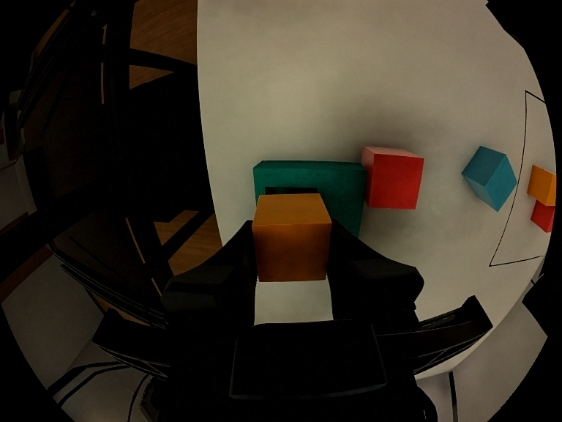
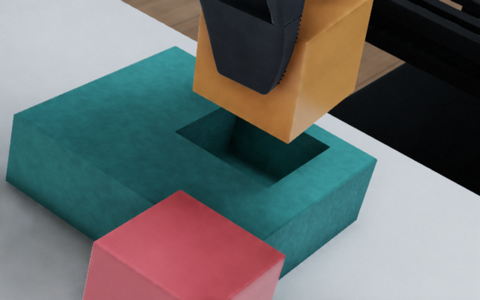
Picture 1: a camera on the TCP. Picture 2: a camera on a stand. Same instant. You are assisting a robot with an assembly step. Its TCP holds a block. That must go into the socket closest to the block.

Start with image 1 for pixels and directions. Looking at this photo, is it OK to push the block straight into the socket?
Not yet. Tilt the block's rear end 9° to the left, pivoting on its leading end. Shift the block 1.3 mm to the left and 4.5 mm further from the camera. Then guide it straight in.
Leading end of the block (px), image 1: (290, 220)
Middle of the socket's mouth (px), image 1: (291, 210)
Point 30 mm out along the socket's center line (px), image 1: (285, 229)
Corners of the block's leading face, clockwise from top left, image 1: (259, 194), (319, 193), (317, 242), (264, 244)
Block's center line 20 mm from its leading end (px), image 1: (291, 235)
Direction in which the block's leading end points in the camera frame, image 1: [0.01, -0.45, 0.90]
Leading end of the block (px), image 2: (274, 91)
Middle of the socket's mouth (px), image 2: (254, 139)
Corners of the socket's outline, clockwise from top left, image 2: (174, 131), (241, 96), (330, 147), (267, 188)
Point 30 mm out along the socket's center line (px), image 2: (273, 67)
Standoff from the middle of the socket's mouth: 23.1 mm
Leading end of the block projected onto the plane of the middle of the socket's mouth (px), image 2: (258, 147)
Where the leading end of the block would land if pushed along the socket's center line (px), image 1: (294, 206)
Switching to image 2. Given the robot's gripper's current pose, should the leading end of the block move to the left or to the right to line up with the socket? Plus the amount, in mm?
2.4 mm left
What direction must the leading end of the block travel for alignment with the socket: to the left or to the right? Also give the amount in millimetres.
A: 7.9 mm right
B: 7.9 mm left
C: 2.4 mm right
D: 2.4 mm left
D
